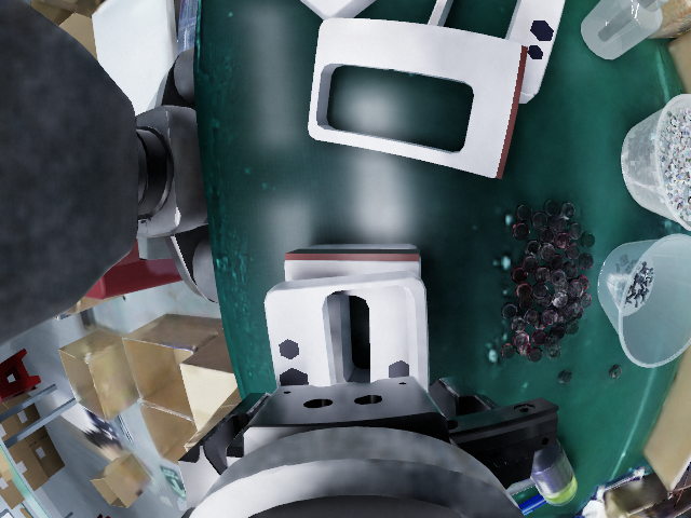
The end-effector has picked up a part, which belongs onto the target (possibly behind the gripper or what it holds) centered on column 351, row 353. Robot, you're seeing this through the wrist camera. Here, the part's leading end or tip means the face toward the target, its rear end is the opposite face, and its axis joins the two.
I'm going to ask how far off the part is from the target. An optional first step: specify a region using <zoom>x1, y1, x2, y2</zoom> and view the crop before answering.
<zoom>210, 178, 550, 518</zoom>
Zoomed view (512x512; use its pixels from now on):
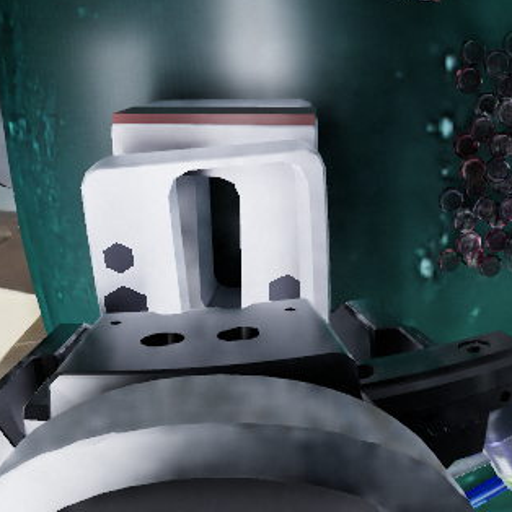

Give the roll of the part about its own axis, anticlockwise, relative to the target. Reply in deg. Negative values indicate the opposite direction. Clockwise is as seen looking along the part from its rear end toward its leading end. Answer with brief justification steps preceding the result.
Across its leading end, its midline runs from (114, 309) to (319, 291)
Matched to the target, that would run from (113, 303) to (319, 297)
So it's rolled about 4° anticlockwise
So: 4

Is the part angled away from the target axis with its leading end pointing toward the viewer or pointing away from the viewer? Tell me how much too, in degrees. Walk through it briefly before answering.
Leading end at (216, 303)
10 mm back along its center line: (216, 318)
If it were straight, that would be at (209, 319)
The difference has a component of 4.1 px toward the viewer
At about 2.62 px/mm, that's 4.1 / 2.62 = 1.6 mm
Its rear end leans asin(1.6 / 10) = 9° that way, so its leading end points away from the viewer
So: away, 9 deg

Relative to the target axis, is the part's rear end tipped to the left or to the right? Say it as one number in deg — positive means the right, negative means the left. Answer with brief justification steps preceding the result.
Leading end at (216, 303)
10 mm back along its center line: (216, 318)
If it were straight, that would be at (209, 319)
The difference has a component of 6.1 px to the right
At about 3.31 px/mm, that's 6.1 / 3.31 = 1.8 mm
Its rear end leans asin(1.8 / 10) = 10° that way, so its leading end points to the left
So: 10

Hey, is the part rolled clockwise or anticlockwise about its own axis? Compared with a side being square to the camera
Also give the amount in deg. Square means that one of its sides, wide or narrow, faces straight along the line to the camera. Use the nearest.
anticlockwise, 3 deg

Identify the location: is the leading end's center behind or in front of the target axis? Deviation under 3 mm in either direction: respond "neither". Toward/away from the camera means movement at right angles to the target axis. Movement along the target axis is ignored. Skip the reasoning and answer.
behind

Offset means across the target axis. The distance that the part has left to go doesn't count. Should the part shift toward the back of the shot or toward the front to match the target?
Toward the front
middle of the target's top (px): (213, 264)
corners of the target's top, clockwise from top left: (108, 117), (317, 118), (305, 385), (135, 366)
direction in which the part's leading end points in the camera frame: [0.01, -0.12, 0.99]
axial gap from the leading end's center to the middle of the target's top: 12.5 mm
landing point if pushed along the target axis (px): (224, 284)
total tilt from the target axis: 14 deg
